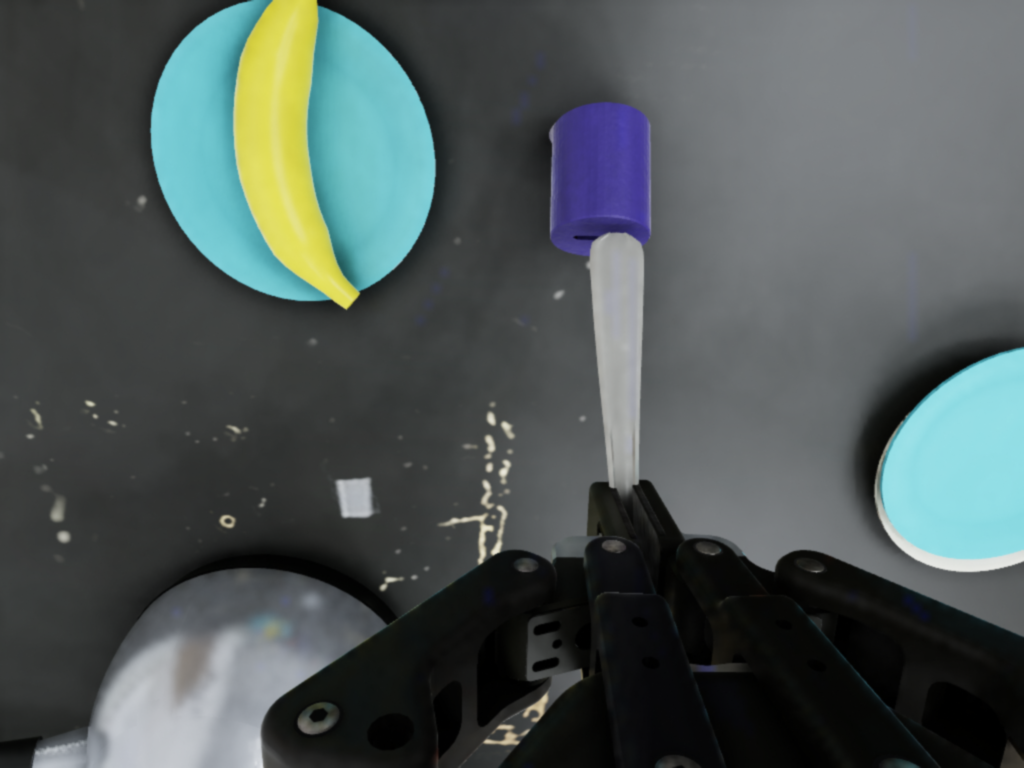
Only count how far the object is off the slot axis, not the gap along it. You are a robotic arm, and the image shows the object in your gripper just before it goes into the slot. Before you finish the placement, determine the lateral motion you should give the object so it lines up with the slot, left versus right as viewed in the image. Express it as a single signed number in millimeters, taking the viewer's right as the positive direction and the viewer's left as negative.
-5.0 mm
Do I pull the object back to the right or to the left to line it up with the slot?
left
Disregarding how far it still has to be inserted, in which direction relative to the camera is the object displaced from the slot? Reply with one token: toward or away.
toward
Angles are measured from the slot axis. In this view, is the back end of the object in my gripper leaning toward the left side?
No
